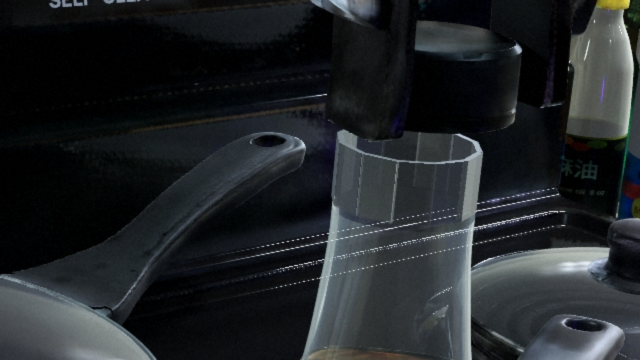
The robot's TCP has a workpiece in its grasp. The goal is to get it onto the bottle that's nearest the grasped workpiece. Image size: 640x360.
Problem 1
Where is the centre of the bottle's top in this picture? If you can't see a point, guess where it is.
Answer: (409, 142)
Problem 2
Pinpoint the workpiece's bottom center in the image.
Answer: (428, 117)
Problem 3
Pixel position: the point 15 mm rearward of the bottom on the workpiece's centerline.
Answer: (434, 54)
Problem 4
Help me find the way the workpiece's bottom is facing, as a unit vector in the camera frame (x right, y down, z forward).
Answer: [-0.07, 0.95, 0.29]
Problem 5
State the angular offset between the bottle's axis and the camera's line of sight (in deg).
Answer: 75°
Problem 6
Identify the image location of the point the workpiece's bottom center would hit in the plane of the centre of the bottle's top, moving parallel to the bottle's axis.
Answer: (425, 141)
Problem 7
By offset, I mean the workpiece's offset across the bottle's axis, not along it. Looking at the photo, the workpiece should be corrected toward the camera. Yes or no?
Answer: Yes
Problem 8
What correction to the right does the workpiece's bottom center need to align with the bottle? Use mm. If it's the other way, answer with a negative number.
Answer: -3.7
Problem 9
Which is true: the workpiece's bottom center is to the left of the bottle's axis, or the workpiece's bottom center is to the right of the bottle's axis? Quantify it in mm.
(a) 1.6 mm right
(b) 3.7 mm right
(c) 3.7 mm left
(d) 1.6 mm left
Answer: b
